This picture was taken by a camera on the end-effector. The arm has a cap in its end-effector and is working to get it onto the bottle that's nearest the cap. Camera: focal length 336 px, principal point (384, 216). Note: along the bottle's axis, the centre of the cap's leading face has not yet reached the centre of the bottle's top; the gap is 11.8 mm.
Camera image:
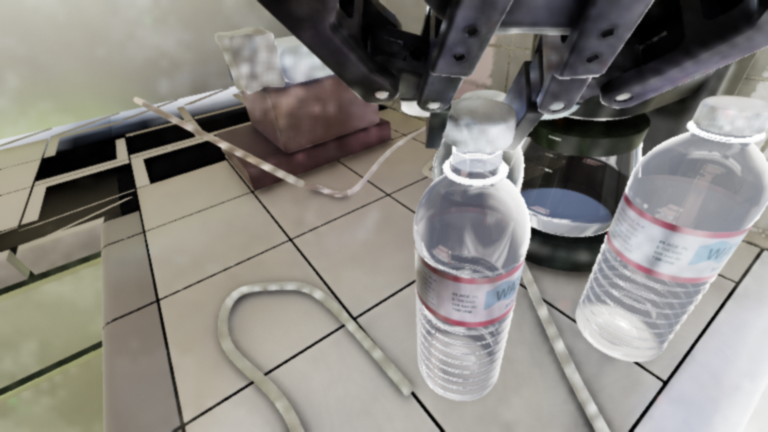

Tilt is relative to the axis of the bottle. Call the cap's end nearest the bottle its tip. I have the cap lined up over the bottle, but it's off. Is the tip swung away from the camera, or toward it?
Away from the camera.
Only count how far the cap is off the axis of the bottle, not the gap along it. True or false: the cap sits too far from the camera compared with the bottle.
False
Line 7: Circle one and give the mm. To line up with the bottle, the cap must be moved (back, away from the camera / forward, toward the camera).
Back, away from the camera, 13.3 mm
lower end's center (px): (476, 135)
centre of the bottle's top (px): (476, 147)
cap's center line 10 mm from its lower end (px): (480, 113)
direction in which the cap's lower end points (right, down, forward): [0.01, 0.75, 0.67]
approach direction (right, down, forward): [0.08, 0.80, 0.59]
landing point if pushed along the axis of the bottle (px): (474, 159)
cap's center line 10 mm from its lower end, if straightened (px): (478, 112)
